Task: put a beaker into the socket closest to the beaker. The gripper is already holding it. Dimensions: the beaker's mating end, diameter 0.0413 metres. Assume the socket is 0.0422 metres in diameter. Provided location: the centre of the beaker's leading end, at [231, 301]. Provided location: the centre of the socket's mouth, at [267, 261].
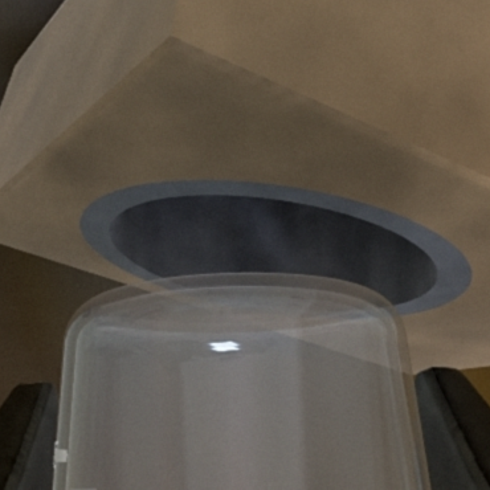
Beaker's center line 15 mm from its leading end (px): [237, 441]
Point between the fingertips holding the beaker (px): [236, 405]
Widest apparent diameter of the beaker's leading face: 310 px
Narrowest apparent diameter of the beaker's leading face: 60 px
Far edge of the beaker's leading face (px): [229, 325]
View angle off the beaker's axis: 80.0 degrees
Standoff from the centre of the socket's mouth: 5.7 mm
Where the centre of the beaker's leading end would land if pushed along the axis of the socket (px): [237, 255]
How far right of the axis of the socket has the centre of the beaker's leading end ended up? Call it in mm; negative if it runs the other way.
-4.0
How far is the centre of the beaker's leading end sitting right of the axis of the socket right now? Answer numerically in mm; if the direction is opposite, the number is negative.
-4.0
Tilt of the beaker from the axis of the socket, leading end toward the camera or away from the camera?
Toward
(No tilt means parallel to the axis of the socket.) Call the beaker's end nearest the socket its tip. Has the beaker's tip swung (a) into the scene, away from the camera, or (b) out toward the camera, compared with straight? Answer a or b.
b
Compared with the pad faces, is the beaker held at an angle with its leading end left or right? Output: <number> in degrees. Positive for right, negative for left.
-0.2
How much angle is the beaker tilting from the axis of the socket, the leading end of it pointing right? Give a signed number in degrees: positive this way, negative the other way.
-9.8
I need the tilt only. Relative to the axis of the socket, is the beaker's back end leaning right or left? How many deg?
Right, 9.8 degrees
